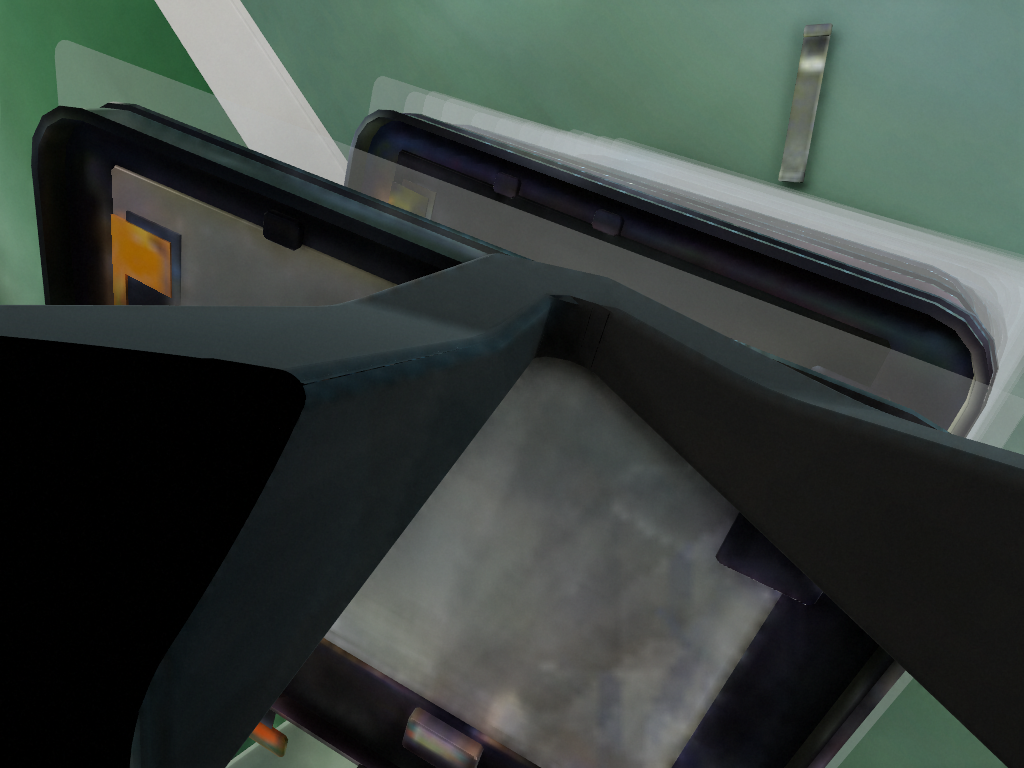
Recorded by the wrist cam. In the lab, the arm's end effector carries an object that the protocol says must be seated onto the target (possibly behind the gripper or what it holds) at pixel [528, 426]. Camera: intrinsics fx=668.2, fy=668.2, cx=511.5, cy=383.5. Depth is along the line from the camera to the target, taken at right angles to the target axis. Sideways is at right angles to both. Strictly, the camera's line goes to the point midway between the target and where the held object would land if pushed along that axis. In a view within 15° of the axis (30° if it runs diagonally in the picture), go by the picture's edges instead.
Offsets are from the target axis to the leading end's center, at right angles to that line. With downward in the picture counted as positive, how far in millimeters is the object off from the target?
+6 mm
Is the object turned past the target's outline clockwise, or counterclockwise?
clockwise
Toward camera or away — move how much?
3 mm toward the camera.
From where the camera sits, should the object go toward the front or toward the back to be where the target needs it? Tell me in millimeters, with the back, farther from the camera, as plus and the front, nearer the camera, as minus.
-3 mm
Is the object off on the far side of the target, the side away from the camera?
Yes
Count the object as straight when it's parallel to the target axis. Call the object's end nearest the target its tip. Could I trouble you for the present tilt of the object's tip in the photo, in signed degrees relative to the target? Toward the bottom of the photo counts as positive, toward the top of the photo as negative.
-14.1°
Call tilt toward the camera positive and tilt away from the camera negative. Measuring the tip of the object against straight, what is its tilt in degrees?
-5.3°
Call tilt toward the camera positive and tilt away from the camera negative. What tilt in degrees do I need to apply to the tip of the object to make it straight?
+5.3°
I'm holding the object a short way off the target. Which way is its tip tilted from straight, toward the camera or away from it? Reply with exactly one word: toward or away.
away
